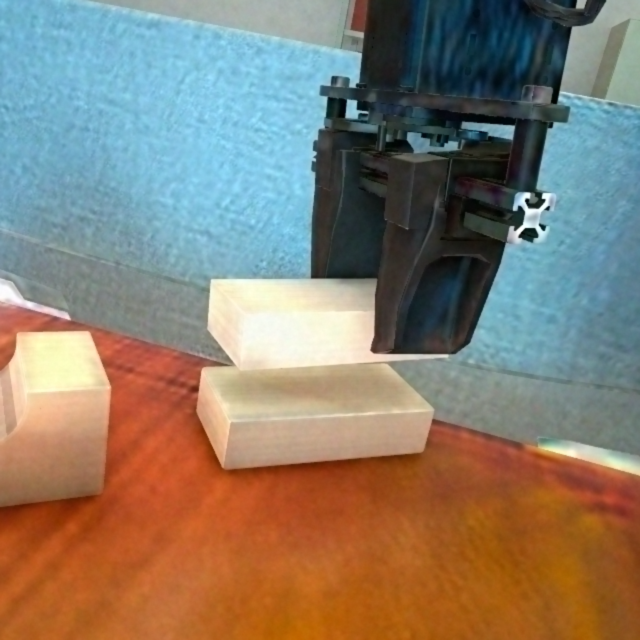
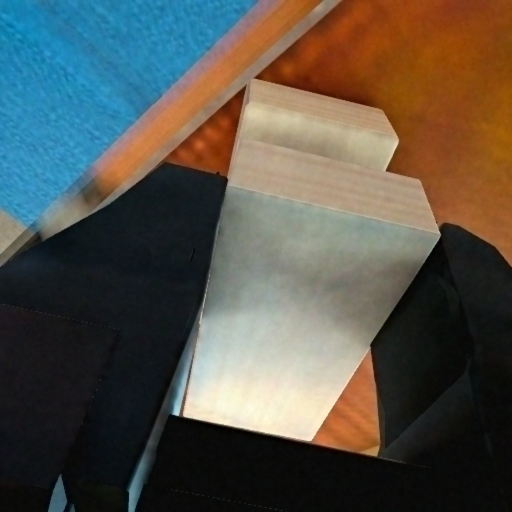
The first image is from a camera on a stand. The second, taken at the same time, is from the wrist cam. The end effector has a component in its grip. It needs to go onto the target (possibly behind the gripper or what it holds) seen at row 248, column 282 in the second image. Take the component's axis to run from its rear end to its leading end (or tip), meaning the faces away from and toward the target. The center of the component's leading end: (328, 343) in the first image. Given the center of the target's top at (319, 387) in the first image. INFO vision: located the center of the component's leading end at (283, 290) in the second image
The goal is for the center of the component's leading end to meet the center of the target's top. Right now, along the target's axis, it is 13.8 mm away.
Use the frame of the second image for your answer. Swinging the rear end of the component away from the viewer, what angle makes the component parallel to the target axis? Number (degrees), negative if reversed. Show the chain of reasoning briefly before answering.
Leading end at (283, 290)
10 mm back along its center line: (281, 328)
If it were straight, that would be at (285, 328)
The difference has a component of 0.6 px away from the viewer
At about 3.64 px/mm, that's 0.6 / 3.64 = 0.2 mm
Its rear end leans asin(0.2 / 10) = 1° that way, so its leading end points toward the viewer
Answer: -1
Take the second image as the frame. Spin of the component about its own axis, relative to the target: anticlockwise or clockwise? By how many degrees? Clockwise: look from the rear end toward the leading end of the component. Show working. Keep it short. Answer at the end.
Across its leading end, its midline runs from (212, 275) to (353, 305)
Matched to the target, that would run from (212, 274) to (353, 306)
So it's rolled about 1° anticlockwise
Answer: 1° anticlockwise
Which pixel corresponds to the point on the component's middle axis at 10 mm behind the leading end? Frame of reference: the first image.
(332, 309)
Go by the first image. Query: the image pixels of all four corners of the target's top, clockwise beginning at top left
(199, 365), (387, 361), (438, 410), (229, 421)
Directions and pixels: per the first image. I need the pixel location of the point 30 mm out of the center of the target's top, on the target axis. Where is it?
(339, 288)
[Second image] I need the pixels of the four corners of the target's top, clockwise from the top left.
(244, 100), (403, 137), (306, 344), (196, 326)
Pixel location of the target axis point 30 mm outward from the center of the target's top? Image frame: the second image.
(287, 356)
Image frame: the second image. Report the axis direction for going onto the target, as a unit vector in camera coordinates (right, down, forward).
[0.02, -0.63, 0.77]
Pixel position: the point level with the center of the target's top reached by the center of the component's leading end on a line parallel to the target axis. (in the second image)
(281, 248)
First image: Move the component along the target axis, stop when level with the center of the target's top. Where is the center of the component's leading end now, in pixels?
(319, 387)
